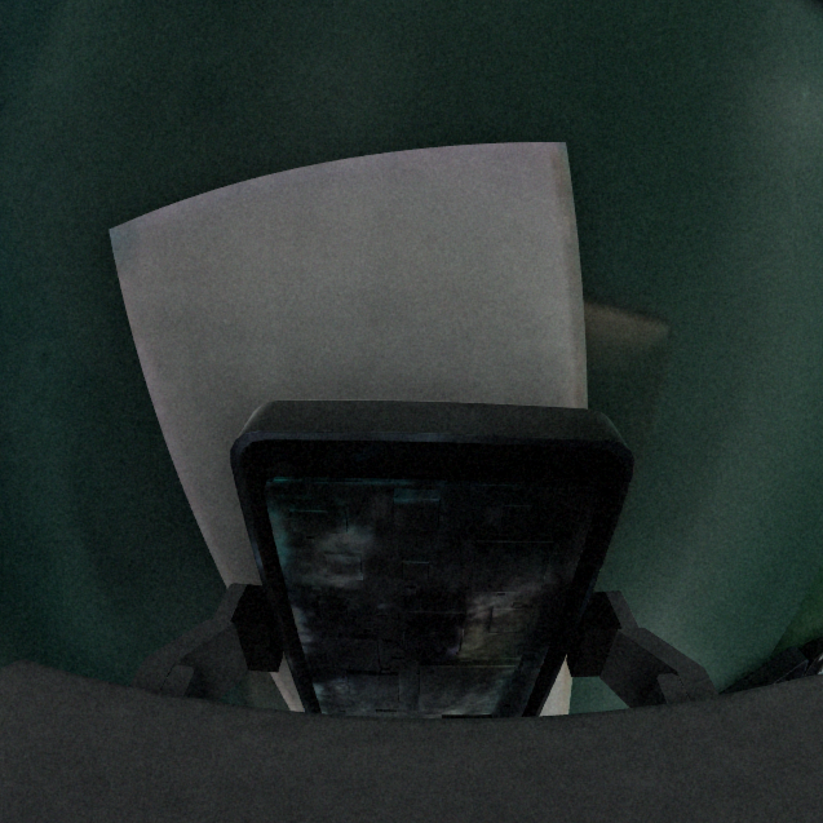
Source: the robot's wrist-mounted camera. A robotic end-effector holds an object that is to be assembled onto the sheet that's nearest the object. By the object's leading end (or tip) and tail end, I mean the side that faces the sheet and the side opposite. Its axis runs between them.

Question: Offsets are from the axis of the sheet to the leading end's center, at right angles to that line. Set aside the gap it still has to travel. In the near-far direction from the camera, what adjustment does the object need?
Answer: Move it farther from the camera.
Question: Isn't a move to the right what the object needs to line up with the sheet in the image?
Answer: No
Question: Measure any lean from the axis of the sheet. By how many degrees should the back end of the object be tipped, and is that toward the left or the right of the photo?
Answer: 11°, toward the right.
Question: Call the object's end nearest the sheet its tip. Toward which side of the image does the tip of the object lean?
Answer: Right
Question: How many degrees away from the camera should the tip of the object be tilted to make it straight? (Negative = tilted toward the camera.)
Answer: 8°
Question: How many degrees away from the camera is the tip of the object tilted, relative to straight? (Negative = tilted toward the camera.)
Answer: -8°
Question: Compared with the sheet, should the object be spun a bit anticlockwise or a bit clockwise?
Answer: anticlockwise
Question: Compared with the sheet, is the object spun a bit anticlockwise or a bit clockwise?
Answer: clockwise
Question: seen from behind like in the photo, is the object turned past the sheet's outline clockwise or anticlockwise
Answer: clockwise
